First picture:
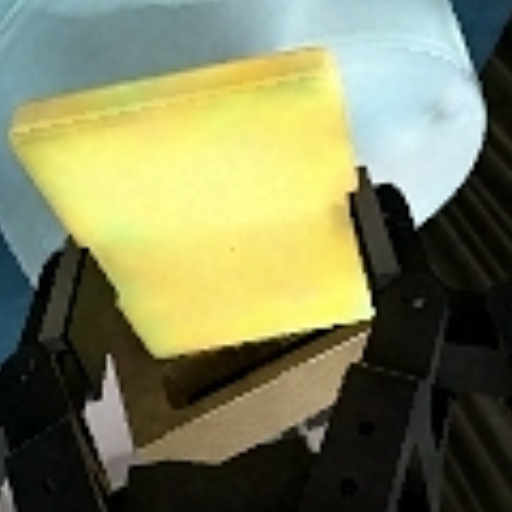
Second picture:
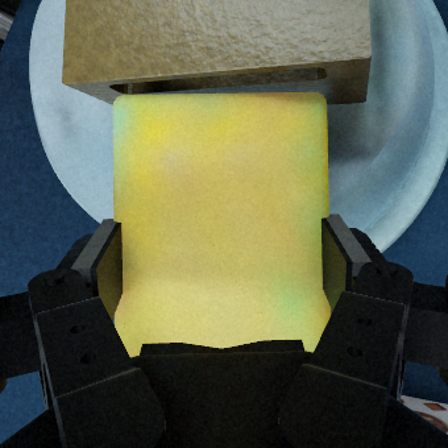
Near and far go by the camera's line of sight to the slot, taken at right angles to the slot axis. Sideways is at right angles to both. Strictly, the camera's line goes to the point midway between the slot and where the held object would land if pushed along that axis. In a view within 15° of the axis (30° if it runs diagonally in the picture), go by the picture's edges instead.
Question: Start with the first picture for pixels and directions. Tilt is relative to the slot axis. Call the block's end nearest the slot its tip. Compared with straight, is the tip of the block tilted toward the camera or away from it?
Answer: The tip is tilted 7° toward the camera.
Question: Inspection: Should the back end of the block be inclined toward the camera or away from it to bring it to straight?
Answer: The back end should be inclined 7° toward the camera.
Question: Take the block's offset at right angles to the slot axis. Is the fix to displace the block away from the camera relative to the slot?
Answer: No
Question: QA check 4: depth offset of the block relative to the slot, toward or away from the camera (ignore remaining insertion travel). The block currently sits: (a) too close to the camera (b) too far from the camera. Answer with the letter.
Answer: b
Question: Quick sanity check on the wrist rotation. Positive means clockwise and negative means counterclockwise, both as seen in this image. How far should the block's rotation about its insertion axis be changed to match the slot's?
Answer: -16°
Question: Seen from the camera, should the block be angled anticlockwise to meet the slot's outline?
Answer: Yes
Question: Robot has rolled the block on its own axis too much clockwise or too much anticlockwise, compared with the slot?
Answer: clockwise
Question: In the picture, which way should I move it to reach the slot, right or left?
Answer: right
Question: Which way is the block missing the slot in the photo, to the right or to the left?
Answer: It's missing it to the left.
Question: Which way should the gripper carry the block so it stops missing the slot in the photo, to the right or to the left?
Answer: It should carry it to the right.
